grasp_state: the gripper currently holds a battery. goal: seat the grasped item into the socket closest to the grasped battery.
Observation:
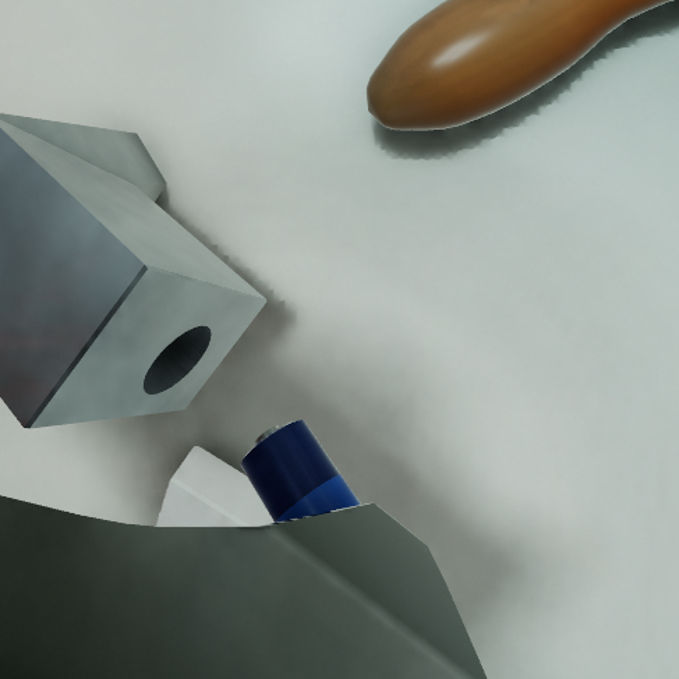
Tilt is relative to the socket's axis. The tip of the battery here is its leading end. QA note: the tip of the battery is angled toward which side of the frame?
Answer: Right
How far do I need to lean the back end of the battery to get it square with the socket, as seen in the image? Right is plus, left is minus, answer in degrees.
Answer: 12°
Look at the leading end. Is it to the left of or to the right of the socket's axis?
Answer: Right
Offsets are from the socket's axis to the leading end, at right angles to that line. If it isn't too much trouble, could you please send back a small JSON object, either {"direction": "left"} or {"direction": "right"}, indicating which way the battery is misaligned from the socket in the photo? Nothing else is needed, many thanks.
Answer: {"direction": "right"}
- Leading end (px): (267, 434)
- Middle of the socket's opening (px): (178, 360)
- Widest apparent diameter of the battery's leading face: 65 px
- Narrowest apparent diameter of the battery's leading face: 14 px
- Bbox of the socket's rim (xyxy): [143, 325, 211, 394]
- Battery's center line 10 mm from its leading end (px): (297, 482)
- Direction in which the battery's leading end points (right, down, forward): [-0.54, -0.70, 0.47]
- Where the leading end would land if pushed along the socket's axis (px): (185, 352)
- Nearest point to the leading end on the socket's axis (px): (259, 442)
